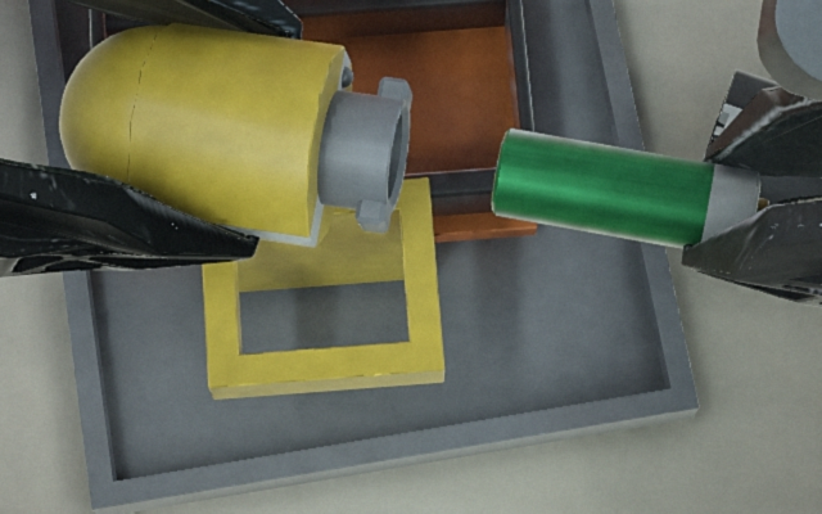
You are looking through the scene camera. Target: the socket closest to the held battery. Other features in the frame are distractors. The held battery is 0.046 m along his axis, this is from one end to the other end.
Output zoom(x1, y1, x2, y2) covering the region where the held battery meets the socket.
zoom(322, 0, 822, 500)
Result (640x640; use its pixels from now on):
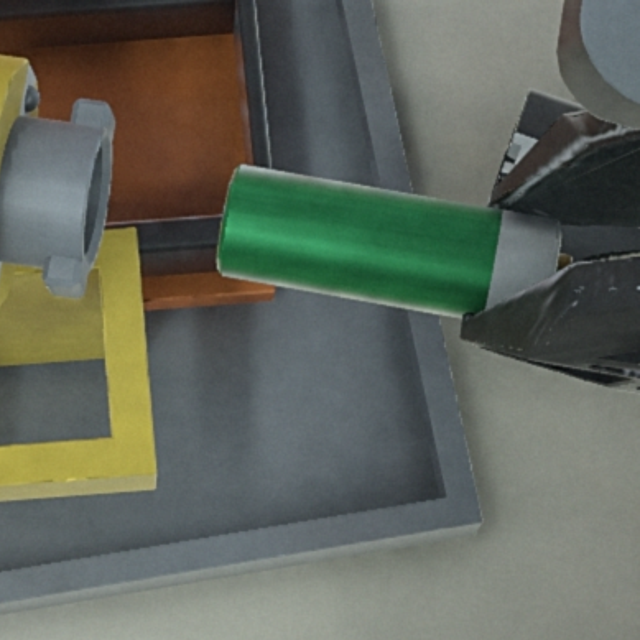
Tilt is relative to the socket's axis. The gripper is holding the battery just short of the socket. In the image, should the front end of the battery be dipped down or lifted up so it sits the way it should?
down
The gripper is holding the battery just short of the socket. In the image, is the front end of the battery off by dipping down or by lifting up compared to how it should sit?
up
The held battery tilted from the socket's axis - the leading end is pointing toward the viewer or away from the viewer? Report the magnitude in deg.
1° toward
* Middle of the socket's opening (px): [97, 201]
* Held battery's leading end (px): [225, 219]
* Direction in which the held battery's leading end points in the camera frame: [-0.98, -0.18, 0.11]
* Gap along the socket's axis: 17.3 mm
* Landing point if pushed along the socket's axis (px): [99, 201]
